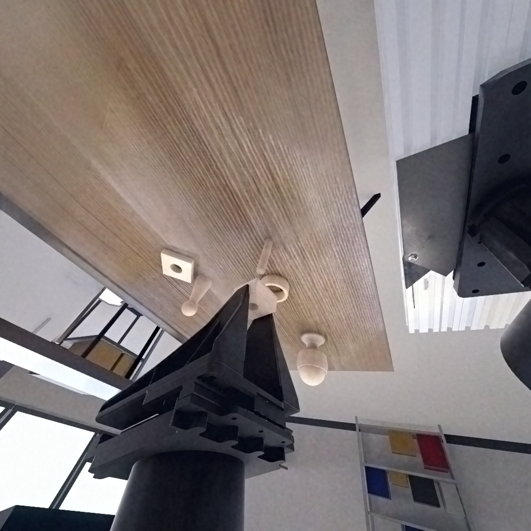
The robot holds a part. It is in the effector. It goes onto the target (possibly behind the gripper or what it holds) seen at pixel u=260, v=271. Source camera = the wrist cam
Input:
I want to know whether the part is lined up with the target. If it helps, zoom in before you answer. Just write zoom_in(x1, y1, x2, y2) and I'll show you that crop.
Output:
zoom_in(220, 240, 320, 340)
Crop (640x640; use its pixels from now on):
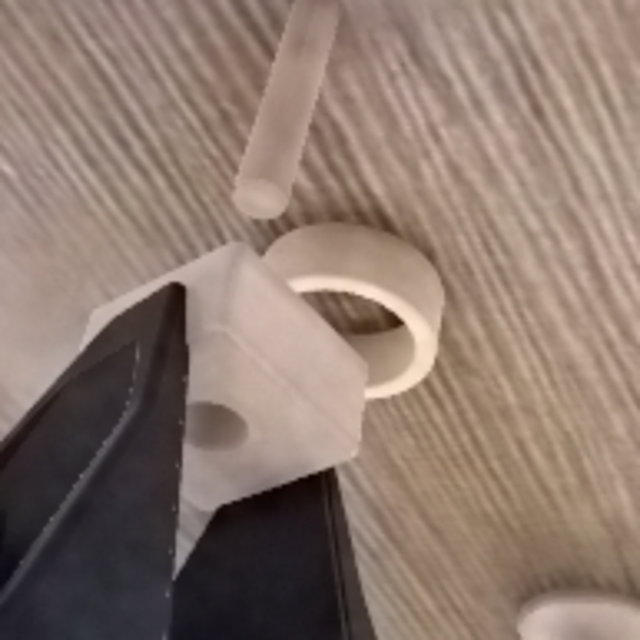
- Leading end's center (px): (231, 339)
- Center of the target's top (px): (259, 201)
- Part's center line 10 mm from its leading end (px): (219, 395)
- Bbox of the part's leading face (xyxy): [87, 236, 375, 429]
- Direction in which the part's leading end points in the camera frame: [0.13, -0.65, 0.75]
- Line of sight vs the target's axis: 47°
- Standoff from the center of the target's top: 25.2 mm
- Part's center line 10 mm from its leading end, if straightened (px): (215, 396)
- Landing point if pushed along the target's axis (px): (267, 213)
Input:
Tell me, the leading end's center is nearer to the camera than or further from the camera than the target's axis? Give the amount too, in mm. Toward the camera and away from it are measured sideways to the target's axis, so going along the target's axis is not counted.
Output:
Further, 2.3 mm
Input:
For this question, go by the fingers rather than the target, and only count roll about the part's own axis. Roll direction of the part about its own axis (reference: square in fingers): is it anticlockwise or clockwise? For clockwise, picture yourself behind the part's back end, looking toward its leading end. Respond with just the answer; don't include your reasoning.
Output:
Anticlockwise
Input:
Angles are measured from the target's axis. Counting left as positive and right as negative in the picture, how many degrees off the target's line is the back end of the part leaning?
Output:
-3°
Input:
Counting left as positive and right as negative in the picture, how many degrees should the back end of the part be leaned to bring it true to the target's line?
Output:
3°
